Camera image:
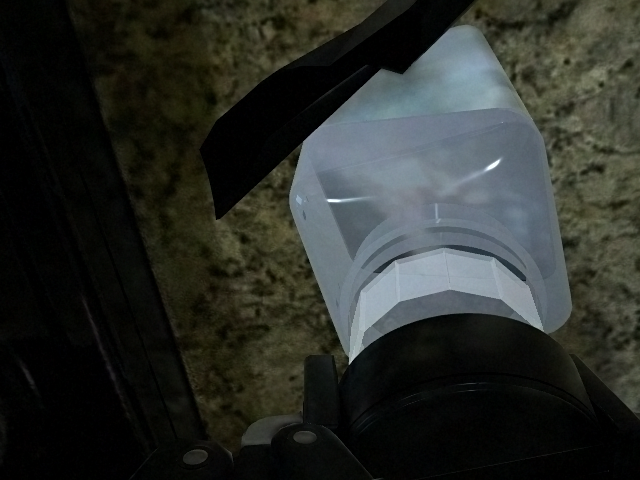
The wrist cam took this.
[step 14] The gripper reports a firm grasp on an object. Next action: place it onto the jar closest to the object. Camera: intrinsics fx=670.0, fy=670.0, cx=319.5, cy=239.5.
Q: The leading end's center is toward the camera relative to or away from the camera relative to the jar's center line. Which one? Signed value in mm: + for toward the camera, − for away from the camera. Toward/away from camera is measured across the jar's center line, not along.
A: 0

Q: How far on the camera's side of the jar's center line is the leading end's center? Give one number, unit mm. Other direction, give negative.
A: 0

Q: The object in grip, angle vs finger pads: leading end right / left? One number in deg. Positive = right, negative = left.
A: +2

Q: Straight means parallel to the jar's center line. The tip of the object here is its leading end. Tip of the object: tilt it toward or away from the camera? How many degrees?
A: Away, 5°

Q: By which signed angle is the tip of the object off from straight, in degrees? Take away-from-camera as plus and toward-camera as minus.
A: -5°
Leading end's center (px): (455, 403)
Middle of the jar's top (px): (448, 367)
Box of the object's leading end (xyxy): [334, 311, 579, 478]
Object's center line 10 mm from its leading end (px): (462, 440)
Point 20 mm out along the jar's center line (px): (457, 430)
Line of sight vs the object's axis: 49 degrees
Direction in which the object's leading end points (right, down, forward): [0.01, -0.57, 0.82]

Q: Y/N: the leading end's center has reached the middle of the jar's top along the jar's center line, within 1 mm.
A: No
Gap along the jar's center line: 12 mm
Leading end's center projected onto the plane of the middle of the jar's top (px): (450, 366)
